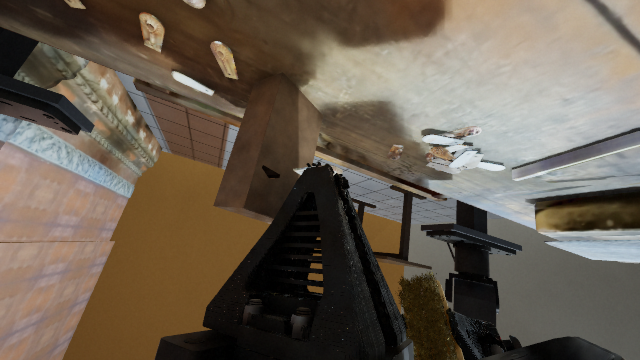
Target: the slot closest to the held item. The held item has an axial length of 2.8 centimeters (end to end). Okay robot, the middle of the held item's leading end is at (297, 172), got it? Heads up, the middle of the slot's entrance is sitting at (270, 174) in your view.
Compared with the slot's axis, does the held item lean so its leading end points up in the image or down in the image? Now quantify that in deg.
0°
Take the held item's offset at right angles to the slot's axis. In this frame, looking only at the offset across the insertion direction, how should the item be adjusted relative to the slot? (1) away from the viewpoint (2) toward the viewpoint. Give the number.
2
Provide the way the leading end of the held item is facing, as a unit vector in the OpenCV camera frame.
[-0.83, 0.02, 0.56]
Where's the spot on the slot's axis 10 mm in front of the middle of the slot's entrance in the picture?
(283, 173)
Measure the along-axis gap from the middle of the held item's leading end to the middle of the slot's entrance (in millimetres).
12.5 mm
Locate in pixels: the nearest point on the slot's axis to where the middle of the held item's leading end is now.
(287, 173)
